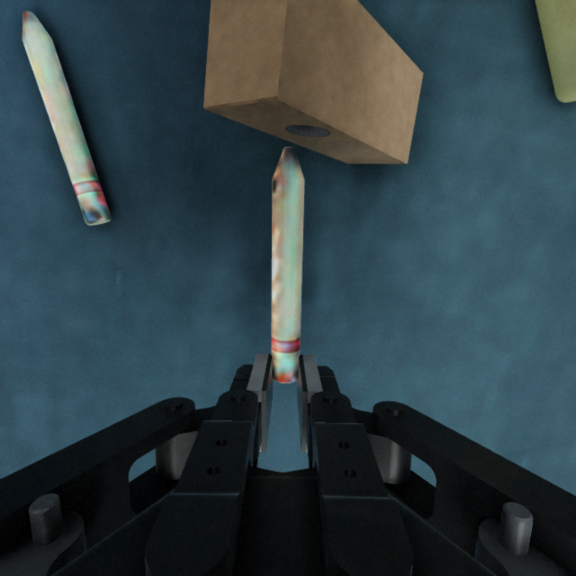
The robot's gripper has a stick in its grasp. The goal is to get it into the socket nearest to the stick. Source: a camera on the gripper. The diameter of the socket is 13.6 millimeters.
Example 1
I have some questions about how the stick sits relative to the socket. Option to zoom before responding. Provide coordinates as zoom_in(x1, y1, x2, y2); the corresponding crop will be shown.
zoom_in(190, 110, 350, 270)
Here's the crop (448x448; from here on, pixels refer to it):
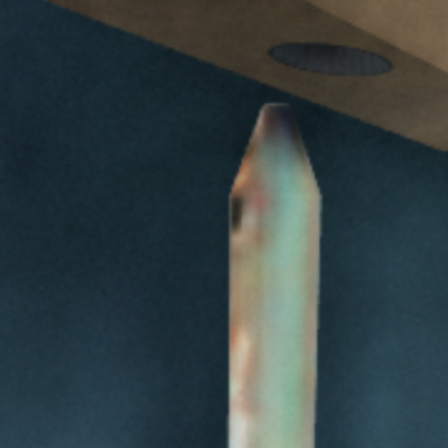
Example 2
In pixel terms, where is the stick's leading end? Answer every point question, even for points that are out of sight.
(276,104)
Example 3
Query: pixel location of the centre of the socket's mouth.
(330,60)
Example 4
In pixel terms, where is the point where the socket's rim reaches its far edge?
(327,73)
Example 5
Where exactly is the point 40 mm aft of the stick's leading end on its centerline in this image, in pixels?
(271,411)
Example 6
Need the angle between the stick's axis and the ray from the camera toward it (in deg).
83.0°
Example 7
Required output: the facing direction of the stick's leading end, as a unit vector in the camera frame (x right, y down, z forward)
[0.02, -0.97, -0.25]
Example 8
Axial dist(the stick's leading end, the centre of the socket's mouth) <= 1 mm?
No
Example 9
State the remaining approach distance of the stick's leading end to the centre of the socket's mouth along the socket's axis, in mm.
4 mm
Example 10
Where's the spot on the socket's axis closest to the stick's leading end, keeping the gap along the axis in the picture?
(326,95)
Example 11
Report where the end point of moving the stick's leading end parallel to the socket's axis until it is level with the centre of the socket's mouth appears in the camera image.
(280,72)
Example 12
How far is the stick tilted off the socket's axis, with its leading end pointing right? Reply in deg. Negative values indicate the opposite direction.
-5.9
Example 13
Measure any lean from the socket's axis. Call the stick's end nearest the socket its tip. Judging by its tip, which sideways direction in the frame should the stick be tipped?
Right
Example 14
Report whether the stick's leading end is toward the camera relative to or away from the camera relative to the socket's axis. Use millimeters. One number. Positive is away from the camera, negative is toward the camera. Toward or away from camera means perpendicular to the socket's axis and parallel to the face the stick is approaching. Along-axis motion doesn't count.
10
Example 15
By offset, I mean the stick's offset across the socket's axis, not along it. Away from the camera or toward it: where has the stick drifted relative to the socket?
Away from it
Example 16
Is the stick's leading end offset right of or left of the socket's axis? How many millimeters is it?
Left, 6 mm
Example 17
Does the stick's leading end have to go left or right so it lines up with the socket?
Right
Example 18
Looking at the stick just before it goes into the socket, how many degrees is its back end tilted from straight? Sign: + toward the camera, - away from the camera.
-3.2°
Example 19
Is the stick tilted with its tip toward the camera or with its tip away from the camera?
It's tilted 3.2° with its tip toward the camera.
